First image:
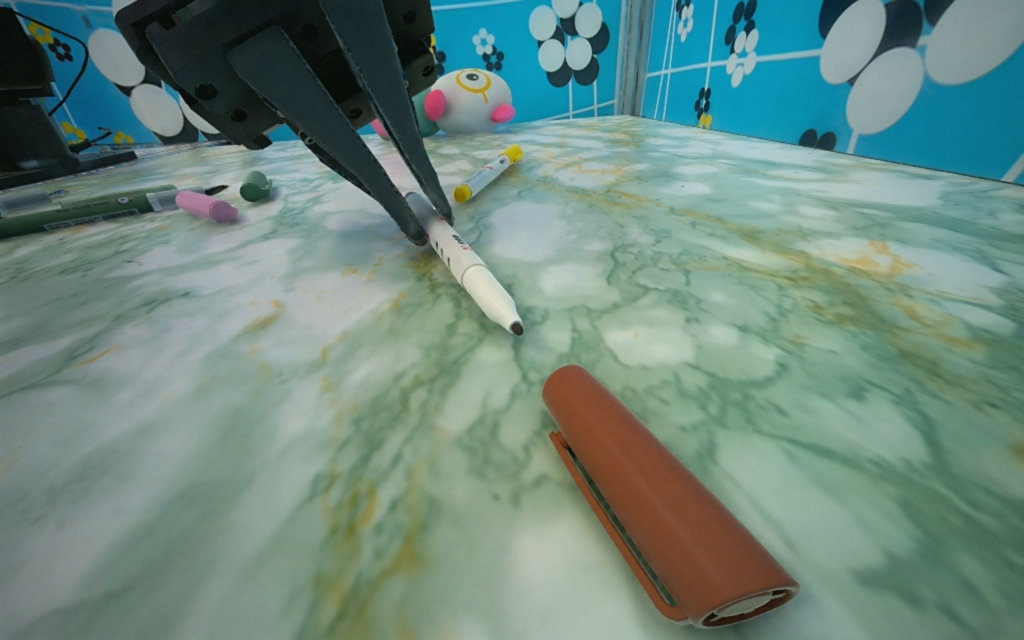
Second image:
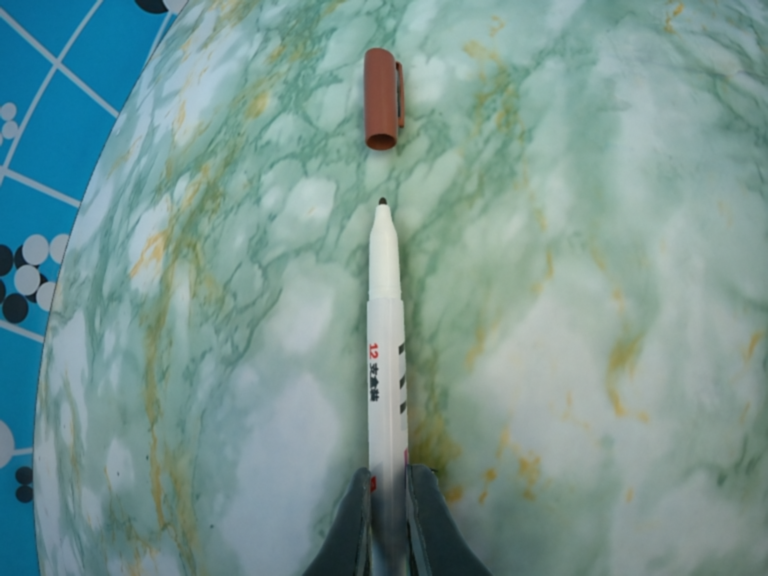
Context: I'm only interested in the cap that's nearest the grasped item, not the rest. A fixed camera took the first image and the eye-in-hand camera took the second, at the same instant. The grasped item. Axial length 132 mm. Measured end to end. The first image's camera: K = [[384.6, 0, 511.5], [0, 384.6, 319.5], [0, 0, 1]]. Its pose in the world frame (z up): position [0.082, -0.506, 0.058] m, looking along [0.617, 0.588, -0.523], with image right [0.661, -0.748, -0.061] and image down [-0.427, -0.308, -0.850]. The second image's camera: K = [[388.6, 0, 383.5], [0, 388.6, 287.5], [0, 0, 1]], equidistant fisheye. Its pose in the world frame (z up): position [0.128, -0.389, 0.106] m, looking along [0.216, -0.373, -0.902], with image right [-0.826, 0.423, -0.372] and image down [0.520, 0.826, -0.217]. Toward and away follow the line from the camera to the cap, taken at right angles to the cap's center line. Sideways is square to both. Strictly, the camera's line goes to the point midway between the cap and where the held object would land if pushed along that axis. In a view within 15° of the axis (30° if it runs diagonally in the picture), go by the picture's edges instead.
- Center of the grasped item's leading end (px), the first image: (521, 333)
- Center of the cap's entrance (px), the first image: (565, 386)
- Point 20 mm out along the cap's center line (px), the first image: (523, 336)
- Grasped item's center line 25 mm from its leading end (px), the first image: (485, 289)
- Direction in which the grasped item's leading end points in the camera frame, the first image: [0.40, 0.48, -0.78]
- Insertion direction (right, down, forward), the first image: [0.38, 0.46, -0.81]
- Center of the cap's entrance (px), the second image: (381, 142)
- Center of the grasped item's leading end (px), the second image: (382, 197)
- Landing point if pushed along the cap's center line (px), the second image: (381, 141)
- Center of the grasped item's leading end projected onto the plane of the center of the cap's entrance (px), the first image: (563, 385)

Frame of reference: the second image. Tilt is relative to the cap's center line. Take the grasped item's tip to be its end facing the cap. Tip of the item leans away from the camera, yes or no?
Yes

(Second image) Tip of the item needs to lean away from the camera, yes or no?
No

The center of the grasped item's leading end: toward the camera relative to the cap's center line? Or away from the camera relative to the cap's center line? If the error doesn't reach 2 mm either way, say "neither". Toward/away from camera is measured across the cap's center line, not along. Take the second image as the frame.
neither

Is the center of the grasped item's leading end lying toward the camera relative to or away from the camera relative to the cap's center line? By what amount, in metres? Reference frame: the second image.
0.000 m
